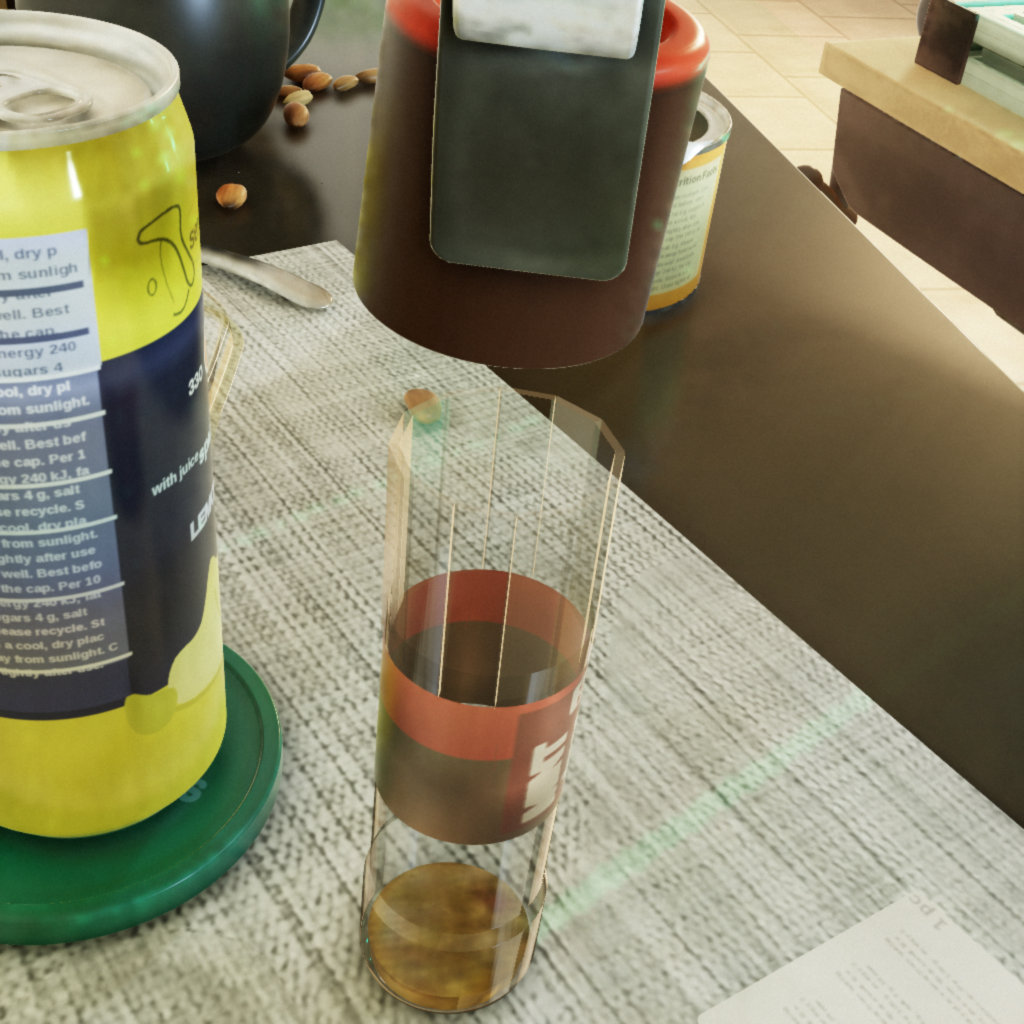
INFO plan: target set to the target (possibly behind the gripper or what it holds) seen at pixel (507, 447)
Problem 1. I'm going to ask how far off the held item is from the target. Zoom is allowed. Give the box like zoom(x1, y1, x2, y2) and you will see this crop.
zoom(190, 190, 670, 670)
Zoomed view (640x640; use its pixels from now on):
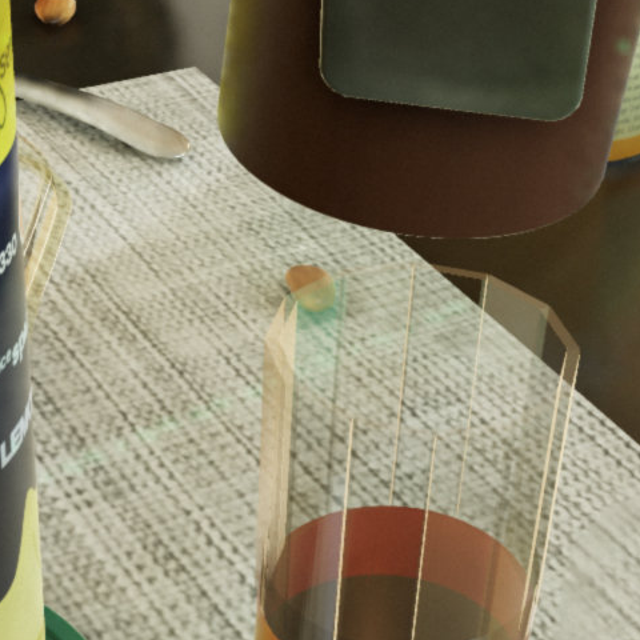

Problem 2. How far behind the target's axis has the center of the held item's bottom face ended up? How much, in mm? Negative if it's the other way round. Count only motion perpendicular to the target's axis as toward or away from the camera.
4.3

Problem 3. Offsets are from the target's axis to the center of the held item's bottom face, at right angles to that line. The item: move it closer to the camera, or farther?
Closer

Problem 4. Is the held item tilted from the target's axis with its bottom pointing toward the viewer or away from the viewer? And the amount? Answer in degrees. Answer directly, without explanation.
1° away

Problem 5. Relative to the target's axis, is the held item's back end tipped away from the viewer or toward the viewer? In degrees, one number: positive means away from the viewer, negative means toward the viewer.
-1

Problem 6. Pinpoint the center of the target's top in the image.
(423, 343)

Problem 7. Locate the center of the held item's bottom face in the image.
(412, 136)

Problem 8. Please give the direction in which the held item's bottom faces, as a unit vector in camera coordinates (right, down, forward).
[-0.15, 0.78, 0.61]

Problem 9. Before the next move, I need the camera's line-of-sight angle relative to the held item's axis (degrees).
62

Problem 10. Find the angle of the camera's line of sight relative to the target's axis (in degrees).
56

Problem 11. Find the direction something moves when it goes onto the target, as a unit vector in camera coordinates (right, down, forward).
[-0.09, 0.80, 0.59]

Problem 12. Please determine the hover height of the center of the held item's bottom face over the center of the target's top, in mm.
21.7

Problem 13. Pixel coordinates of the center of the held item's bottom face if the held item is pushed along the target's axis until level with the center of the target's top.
(396, 318)

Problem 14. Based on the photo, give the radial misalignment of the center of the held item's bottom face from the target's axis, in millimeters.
5.3
